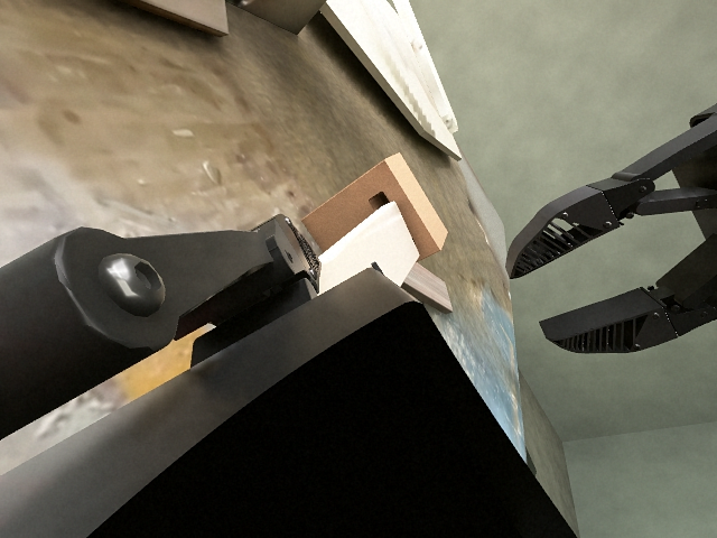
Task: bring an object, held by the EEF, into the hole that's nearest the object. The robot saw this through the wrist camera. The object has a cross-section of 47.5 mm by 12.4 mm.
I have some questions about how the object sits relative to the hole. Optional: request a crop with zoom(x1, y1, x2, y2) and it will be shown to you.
zoom(330, 180, 450, 300)
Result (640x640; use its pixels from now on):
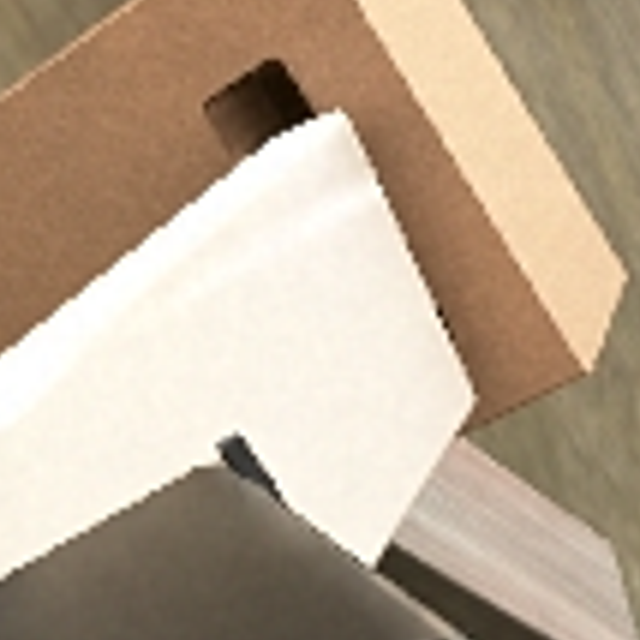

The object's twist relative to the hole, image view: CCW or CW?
CW

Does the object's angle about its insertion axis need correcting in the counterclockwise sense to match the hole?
Yes.

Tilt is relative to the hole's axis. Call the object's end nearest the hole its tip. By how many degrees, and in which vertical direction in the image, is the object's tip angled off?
2° up

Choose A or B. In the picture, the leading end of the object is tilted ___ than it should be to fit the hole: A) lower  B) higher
B

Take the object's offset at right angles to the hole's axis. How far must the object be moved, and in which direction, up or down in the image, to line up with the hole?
6 mm up

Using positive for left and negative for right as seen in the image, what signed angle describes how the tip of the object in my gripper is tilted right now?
-3°

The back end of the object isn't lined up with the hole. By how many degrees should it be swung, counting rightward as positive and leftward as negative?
+3°
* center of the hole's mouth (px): (329, 224)
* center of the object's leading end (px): (375, 274)
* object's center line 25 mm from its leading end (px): (320, 336)
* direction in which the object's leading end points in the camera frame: [0.40, -0.43, 0.81]
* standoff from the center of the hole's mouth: 3 mm
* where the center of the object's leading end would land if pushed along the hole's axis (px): (380, 267)
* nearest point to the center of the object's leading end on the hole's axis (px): (323, 230)
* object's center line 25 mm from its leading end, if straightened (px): (331, 332)
